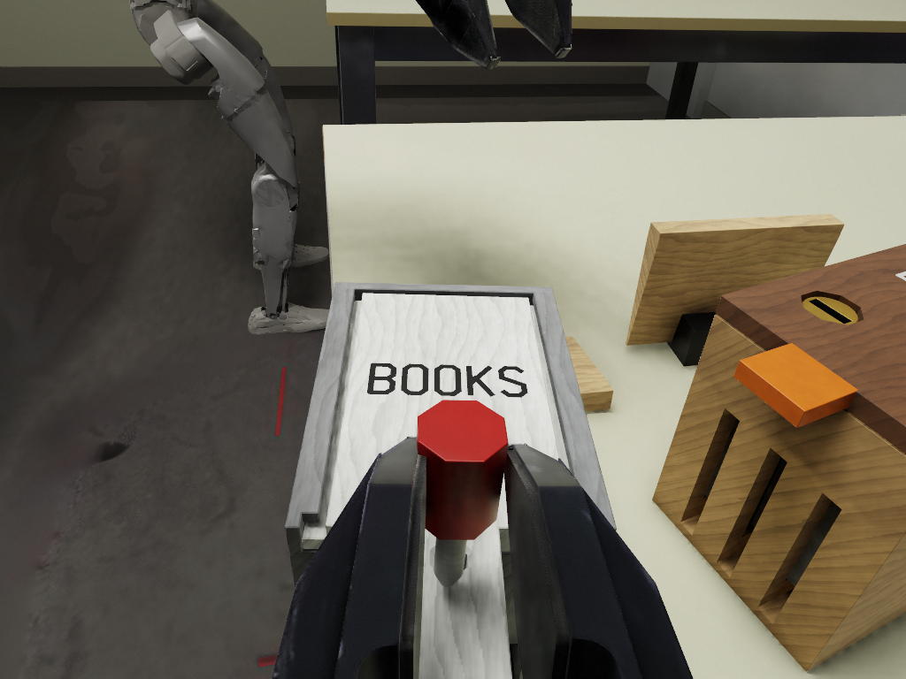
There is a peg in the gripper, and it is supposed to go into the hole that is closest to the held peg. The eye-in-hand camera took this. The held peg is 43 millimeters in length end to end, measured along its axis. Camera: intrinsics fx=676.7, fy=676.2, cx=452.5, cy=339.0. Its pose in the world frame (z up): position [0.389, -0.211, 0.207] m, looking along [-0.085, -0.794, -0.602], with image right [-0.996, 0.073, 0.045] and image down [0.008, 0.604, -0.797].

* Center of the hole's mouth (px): (451, 557)
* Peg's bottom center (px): (447, 581)
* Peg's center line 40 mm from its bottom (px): (461, 441)
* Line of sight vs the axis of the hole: 35 degrees
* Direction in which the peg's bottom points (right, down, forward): [-0.06, 0.81, 0.59]
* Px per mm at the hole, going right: 4.6
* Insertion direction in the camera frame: [-0.05, 0.80, 0.60]
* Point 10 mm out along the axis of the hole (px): (453, 528)
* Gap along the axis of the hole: 2.3 mm
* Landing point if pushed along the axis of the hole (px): (446, 587)
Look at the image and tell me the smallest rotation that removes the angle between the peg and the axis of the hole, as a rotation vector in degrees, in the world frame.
[-1, 1, 0]
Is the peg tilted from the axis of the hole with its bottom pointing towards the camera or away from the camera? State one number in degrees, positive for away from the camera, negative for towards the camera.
-1
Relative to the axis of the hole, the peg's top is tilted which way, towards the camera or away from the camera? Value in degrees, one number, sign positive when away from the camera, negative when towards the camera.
1
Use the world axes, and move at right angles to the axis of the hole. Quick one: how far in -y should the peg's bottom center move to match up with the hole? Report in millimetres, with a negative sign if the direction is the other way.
7.2
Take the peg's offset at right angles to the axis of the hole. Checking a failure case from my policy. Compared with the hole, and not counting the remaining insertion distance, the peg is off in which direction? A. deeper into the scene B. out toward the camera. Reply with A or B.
B
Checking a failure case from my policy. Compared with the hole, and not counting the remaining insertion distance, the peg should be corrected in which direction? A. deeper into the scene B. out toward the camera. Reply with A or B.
A
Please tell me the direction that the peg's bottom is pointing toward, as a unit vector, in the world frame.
[0.02, 0.02, -1.00]
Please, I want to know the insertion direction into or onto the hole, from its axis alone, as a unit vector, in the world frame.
[0.00, 0.00, -1.00]
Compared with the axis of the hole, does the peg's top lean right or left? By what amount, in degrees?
Right, 1 degree
